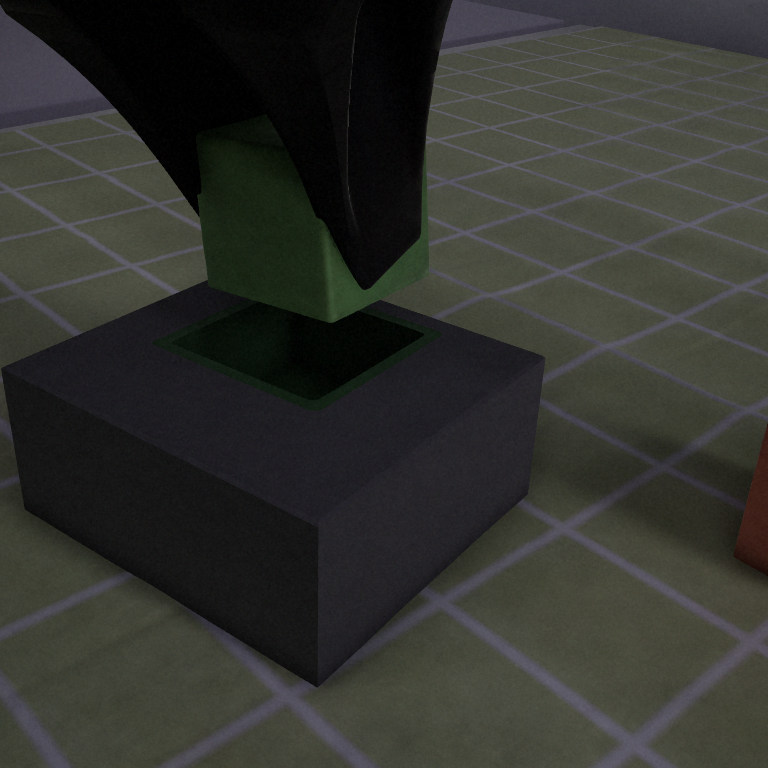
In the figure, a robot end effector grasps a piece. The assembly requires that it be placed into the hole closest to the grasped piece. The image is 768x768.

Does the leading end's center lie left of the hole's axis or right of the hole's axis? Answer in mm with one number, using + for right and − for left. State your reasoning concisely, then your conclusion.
Leading end at [320, 280], hole at [300, 338]
Gap along the axis ≈ 12.0 mm
Pushed straight in, it lands at [319, 328]
Its miss has a component of 19.4 px right
Scale that way ≈ 4.48 px/mm
Offset = 19.4 / 4.48 = 4.3 mm
=> 4.3
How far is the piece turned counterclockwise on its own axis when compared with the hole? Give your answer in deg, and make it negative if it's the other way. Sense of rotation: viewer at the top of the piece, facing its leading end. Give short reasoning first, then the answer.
Across its leading end, its midline runs from [261, 263] to [383, 298]
Matched to the hole, that would run from [260, 264] to [384, 297]
So it's rolled about 1° clockwise
=> -1
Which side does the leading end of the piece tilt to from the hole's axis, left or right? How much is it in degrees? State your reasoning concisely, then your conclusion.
Leading end at [320, 280]
10 mm back along its center line: [318, 236]
If it were straight, that would be at [320, 237]
The difference has a component of 2.0 px left
At about 4.64 px/mm, that's 2.0 / 4.64 = 0.4 mm
Its top leans asin(0.4 / 10) = 2° that way, so its leading end points right
=> 2° right
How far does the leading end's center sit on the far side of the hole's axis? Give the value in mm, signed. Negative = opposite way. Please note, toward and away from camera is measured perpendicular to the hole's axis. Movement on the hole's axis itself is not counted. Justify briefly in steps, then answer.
Leading end at [320, 280], hole at [300, 338]
Gap along the axis ≈ 12.0 mm
Pushed straight in, it lands at [319, 328]
Its miss has a component of 9.4 px away from the camera
Scale that way ≈ 2.01 px/mm
Offset = 9.4 / 2.01 = 4.7 mm
=> 4.7
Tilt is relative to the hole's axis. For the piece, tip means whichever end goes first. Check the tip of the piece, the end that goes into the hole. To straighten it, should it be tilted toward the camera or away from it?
Away from it
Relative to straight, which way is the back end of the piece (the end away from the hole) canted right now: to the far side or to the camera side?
Far side
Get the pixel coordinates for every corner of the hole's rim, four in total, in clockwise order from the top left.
[170, 342], [290, 286], [426, 334], [313, 403]
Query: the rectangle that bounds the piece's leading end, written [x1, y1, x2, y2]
[206, 243, 431, 324]
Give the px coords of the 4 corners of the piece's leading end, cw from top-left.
[206, 286], [311, 243], [431, 274], [329, 324]
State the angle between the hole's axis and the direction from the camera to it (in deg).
63
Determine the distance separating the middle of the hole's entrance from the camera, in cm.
22.7 cm
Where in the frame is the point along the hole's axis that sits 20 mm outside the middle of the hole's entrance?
[300, 254]
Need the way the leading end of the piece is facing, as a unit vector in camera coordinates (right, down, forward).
[0.01, 0.89, 0.45]
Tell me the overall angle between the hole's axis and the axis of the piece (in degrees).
4
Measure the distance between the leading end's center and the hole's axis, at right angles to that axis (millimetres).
6.4
